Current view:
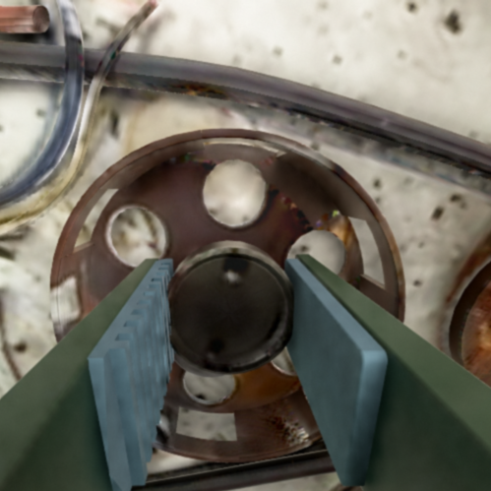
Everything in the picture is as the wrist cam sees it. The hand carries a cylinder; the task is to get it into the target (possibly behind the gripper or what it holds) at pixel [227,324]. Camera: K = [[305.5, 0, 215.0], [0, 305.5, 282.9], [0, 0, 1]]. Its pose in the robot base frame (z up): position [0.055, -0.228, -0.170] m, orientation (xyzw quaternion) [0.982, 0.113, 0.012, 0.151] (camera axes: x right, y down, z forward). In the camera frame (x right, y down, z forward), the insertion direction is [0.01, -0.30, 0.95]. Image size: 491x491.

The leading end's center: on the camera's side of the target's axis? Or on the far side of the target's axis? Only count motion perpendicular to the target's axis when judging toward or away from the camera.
camera's side

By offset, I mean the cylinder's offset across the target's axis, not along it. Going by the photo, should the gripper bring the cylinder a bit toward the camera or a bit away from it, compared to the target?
A bit away from the camera, 7 mm.

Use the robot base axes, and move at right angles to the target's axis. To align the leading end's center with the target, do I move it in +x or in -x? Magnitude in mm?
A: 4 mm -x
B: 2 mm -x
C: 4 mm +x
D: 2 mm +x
D

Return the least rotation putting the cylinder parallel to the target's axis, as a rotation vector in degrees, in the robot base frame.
[0, 0, 0]

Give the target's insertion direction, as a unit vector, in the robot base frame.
[0.00, 0.00, -1.00]

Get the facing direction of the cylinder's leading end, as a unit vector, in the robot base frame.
[0.00, 0.00, -1.00]

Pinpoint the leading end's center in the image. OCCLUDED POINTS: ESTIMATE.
[227, 299]

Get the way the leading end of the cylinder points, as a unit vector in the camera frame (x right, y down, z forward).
[0.01, -0.30, 0.95]

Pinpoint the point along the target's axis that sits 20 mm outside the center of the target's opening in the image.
[229, 363]

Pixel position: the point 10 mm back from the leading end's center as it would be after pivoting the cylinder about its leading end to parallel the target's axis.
[228, 314]

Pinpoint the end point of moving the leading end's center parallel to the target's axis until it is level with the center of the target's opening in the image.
[227, 299]
